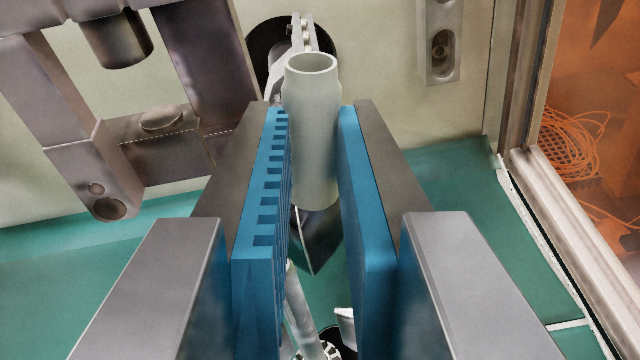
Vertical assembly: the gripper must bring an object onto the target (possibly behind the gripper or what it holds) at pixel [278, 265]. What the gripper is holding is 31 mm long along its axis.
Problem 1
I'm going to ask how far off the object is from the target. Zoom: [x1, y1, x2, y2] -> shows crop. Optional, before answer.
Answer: [160, 40, 480, 360]
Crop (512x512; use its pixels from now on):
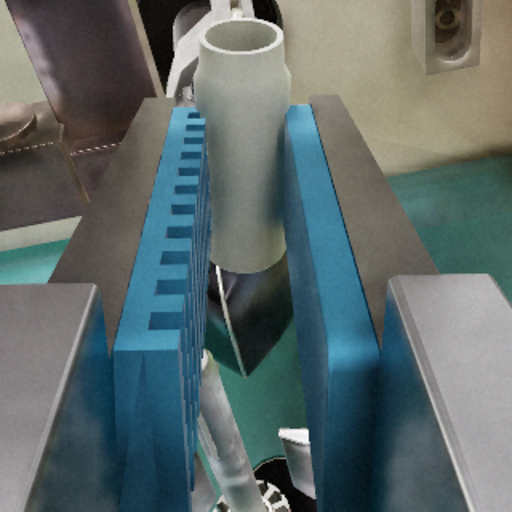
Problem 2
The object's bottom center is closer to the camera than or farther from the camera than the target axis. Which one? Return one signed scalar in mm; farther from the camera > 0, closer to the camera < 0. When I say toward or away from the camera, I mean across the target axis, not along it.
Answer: -6
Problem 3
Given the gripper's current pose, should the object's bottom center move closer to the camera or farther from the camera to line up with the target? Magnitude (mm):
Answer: farther, 6 mm
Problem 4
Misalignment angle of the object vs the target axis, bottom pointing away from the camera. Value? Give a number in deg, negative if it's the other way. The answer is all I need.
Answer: -2
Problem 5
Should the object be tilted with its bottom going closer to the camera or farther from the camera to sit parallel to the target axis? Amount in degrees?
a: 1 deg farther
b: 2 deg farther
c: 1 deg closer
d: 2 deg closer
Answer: b
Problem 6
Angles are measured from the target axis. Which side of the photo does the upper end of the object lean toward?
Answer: The right.
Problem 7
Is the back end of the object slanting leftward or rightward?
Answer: It slants rightward.
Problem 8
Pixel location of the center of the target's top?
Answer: [190, 360]
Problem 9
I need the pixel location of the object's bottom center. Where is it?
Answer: [245, 247]
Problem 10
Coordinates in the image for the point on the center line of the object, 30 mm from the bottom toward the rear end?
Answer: [241, 39]
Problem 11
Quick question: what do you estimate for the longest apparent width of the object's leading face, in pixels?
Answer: 82 px
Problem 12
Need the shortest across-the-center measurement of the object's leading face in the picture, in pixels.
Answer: 53 px
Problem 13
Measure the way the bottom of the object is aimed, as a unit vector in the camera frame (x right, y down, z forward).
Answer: [0.01, 0.78, 0.63]
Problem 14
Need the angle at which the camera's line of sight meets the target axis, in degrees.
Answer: 38 deg
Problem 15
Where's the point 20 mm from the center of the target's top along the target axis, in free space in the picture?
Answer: [159, 280]
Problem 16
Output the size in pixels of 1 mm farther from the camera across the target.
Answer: 4.8
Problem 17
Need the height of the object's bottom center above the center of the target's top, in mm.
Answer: 27 mm
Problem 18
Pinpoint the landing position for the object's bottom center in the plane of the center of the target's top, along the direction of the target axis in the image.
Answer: [274, 364]
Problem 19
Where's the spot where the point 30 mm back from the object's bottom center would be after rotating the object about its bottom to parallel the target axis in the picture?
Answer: [195, 54]
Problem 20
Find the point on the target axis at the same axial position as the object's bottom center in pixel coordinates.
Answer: [145, 246]
